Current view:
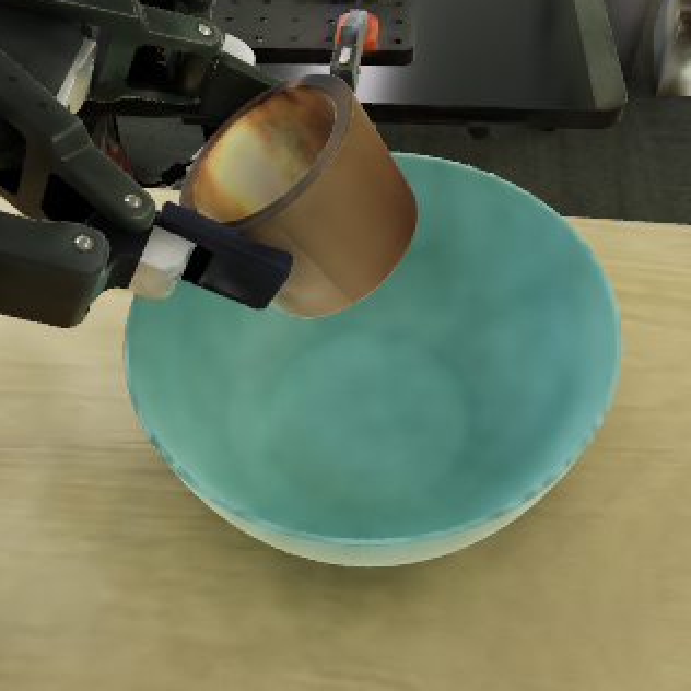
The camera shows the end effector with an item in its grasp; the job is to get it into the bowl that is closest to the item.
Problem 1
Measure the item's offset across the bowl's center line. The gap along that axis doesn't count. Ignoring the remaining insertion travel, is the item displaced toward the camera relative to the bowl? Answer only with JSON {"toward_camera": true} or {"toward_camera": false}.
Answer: {"toward_camera": false}

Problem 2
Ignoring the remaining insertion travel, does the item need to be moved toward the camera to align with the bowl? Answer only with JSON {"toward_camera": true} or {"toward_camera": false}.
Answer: {"toward_camera": true}

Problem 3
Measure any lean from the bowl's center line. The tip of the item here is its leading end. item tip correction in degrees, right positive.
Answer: -30

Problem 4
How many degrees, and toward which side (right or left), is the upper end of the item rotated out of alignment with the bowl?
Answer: 30° to the left

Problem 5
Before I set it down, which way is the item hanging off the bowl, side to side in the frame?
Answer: Left

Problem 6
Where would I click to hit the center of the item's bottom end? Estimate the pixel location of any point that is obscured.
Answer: [341, 246]

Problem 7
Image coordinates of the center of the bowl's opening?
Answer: [374, 310]

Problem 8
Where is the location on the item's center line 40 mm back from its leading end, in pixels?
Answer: [268, 162]

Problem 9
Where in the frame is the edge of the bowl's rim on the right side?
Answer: [613, 305]

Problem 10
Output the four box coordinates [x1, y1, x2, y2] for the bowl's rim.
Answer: [129, 154, 614, 538]

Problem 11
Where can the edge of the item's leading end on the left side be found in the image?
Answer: [270, 278]

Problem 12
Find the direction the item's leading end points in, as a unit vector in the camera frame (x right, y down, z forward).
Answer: [0.50, 0.51, 0.70]

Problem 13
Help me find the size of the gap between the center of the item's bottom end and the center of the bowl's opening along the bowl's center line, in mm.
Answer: 22.1 mm

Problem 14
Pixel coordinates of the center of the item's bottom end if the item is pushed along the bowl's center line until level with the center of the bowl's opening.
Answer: [343, 291]
